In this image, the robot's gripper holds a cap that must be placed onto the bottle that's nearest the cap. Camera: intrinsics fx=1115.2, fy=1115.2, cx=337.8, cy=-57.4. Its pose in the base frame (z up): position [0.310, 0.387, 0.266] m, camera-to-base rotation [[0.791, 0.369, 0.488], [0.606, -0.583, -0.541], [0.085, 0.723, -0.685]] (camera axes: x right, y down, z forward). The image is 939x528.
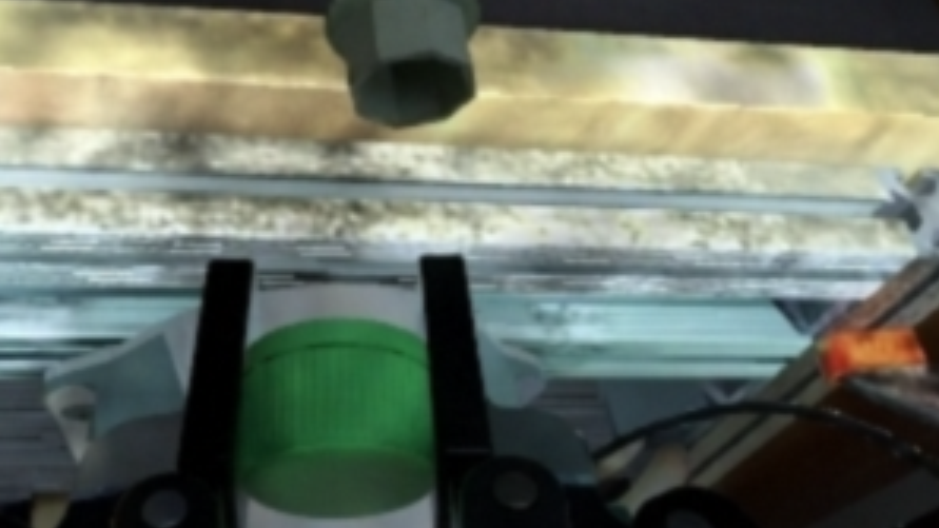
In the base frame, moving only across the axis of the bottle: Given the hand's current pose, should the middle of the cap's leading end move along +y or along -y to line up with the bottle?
+y

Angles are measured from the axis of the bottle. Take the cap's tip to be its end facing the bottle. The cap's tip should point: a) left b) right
a

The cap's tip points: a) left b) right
b

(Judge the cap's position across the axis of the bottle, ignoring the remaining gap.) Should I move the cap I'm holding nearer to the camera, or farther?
I should move it nearer.

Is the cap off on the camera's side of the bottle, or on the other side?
the other side

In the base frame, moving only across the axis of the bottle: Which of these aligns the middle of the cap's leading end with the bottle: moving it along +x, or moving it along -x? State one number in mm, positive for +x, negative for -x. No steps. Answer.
10

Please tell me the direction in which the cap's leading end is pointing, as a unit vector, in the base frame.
[0.08, 0.01, -1.00]

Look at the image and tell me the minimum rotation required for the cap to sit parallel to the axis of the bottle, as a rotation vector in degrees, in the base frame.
[0, 4, 0]

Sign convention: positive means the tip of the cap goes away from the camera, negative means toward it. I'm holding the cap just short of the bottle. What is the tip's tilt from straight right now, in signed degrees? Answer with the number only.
3

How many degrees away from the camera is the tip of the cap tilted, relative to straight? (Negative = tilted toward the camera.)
3°

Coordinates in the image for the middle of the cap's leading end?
[337, 363]

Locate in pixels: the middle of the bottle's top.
[413, 91]

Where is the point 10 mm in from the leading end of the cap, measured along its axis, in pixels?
[339, 439]

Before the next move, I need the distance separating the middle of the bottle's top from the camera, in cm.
17.9 cm

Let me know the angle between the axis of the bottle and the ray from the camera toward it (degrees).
55

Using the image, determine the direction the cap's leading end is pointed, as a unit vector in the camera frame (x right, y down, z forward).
[-0.02, -0.70, 0.72]

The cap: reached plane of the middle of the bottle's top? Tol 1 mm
No

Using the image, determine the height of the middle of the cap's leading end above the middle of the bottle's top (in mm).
41

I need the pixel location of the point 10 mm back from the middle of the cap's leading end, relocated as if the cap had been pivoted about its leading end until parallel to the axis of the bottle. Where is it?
[344, 440]

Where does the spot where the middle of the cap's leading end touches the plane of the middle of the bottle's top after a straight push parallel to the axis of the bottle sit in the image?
[315, 111]
